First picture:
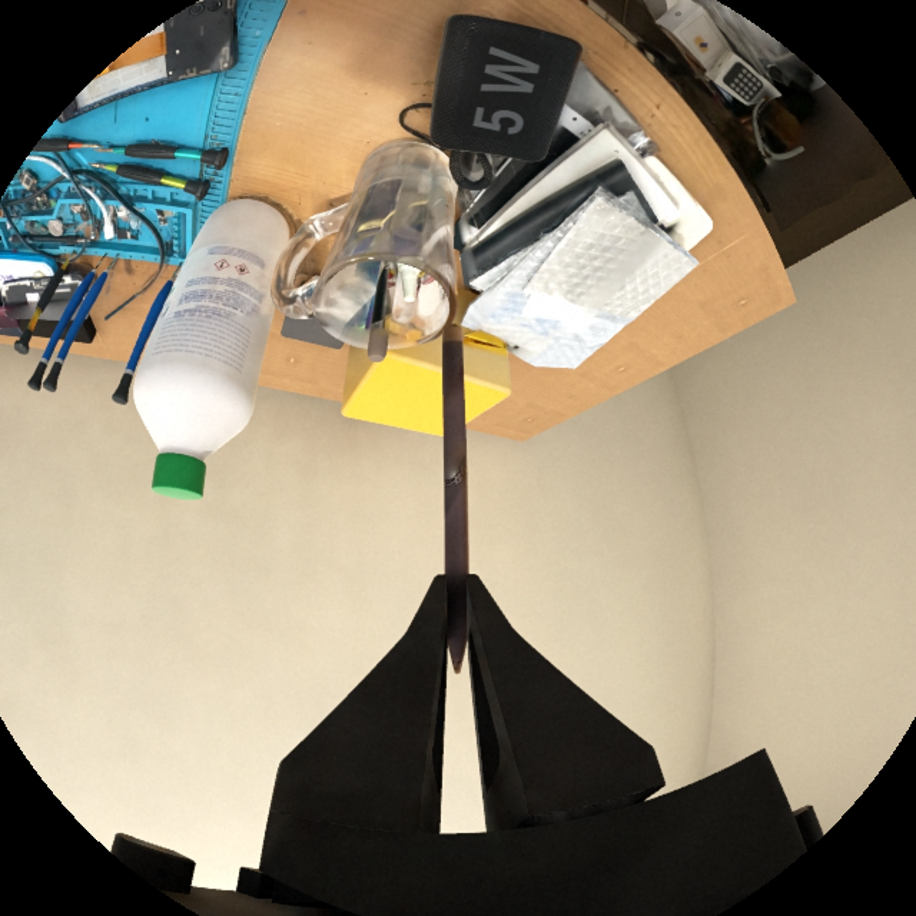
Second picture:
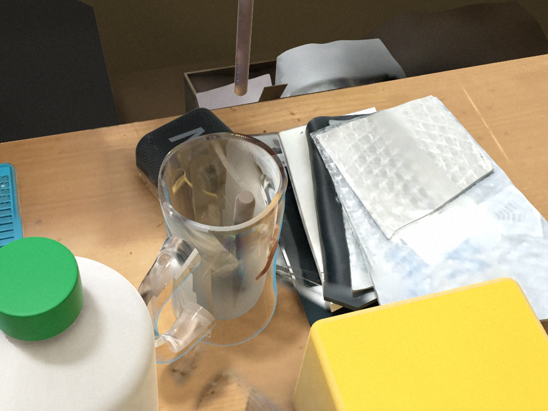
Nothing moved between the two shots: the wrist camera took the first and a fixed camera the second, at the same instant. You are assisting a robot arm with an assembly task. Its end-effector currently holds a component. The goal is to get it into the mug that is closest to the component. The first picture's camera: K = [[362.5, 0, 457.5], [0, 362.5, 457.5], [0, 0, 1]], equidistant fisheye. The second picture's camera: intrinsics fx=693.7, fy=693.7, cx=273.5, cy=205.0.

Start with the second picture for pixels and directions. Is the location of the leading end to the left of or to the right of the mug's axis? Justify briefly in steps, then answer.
Leading end at [240, 92], mug at [222, 179]
Gap along the axis ≈ 29.3 mm
Pushed straight in, it lands at [239, 128]
Its miss has a component of 15.1 px to the right
Scale that way ≈ 1.78 px/mm
Offset = 15.1 / 1.78 = 8.5 mm
So: Right

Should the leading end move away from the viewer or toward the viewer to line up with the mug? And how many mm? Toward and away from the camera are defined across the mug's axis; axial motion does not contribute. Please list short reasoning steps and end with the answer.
The second picture: leading end at [240, 92], mug at [222, 179]
The first picture: leading end at [452, 327], mug at [383, 310]
Let g be the gap along the axis, d the offset away from the second picture's camera, and s the offset to the right in the second picture
s ≈ 8.5 mm
In the second picture it looks 47.6 mm out along the axis: 0.62 g + 0.79 d - 0.01 s = 47.6
In the first picture it looks 3.8 mm out along the axis: 0.74 g - 0.56 d + 0.37 s = 3.8
Solving: g = 29.2 mm, d = 37.4 mm
So: 37.4 mm toward

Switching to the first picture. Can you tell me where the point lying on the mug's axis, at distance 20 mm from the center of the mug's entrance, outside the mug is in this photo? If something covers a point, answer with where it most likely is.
[379, 342]

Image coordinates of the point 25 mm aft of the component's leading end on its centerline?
[453, 381]

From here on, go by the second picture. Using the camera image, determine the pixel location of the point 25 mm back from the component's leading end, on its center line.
[242, 58]

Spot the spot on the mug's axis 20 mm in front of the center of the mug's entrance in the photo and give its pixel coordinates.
[222, 155]

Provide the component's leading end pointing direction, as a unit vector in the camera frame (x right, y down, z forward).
[-0.07, 0.58, 0.81]

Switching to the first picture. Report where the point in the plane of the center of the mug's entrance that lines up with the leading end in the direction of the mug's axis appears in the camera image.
[451, 278]
